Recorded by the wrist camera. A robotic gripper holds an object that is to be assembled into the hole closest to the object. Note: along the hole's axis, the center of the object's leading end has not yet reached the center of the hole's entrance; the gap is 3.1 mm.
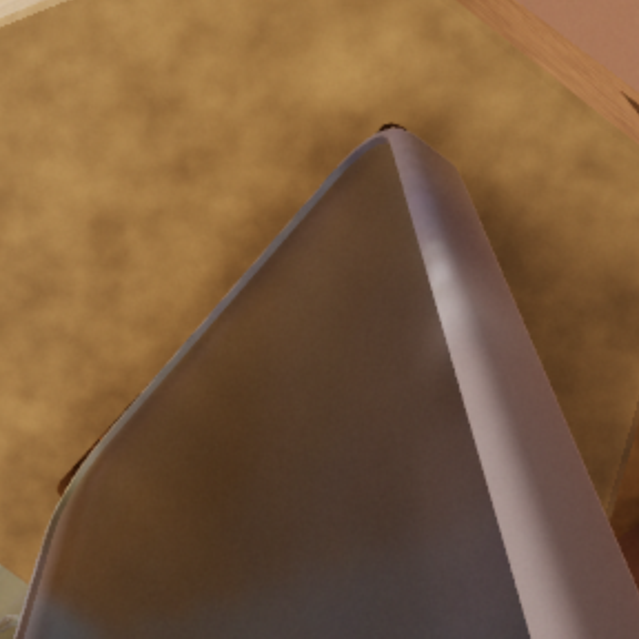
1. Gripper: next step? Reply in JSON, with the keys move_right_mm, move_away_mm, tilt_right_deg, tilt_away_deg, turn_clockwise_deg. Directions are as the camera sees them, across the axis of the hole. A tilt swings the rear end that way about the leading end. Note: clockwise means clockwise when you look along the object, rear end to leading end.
{"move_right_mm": 0.0, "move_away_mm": 3.8, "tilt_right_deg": -1, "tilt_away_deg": 2, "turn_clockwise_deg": 1}
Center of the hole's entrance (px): x=241, y=342
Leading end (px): x=242, y=329
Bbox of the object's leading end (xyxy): [81, 138, 420, 499]
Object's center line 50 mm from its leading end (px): x=229, y=536
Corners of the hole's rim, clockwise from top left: x=390, y=117, x=459, y=170, x=113, y=535, x=51, y=490
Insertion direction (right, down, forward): [0.15, -0.31, 0.94]
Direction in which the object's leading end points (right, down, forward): [0.13, -0.27, 0.95]
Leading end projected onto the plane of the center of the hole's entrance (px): x=243, y=319
